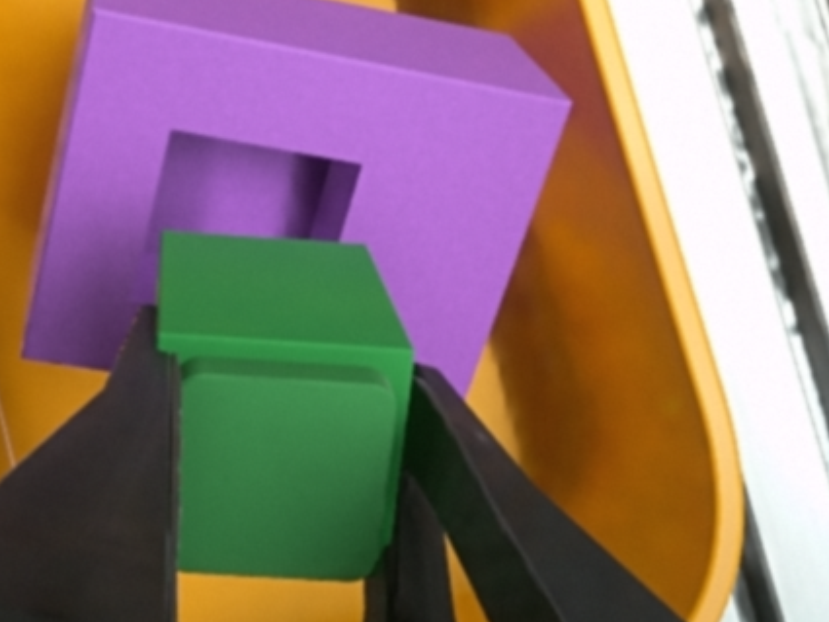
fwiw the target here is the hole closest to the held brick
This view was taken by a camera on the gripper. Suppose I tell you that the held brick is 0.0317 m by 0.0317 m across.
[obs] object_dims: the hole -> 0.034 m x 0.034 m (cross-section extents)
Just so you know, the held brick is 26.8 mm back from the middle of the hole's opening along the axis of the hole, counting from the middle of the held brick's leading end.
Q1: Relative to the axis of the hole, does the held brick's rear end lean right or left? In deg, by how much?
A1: left, 1 degree
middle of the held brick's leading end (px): (255, 333)
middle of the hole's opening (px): (244, 233)
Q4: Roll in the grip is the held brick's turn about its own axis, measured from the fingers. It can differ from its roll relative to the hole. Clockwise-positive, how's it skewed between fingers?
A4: -9°
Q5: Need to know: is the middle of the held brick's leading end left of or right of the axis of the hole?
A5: left
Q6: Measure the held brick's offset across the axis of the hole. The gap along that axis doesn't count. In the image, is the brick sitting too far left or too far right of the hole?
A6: Left
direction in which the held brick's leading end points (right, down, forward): [-0.03, -0.22, 0.98]
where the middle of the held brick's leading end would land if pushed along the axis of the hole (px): (238, 249)
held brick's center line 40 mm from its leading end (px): (276, 467)
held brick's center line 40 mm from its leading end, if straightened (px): (291, 509)
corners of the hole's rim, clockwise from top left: (170, 129), (362, 164), (312, 330), (129, 301)
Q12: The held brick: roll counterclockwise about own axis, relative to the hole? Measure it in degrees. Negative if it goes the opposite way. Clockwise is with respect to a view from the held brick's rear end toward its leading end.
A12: 8
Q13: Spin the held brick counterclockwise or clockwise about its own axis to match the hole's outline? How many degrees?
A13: clockwise, 8 degrees
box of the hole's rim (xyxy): [129, 129, 362, 330]
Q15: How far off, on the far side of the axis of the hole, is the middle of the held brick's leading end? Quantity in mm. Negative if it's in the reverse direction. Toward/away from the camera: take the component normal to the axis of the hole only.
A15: 2.8
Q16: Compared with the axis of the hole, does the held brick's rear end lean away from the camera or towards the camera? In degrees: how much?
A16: towards, 9 degrees
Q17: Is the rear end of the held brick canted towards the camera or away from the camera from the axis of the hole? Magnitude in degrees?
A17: towards, 9 degrees
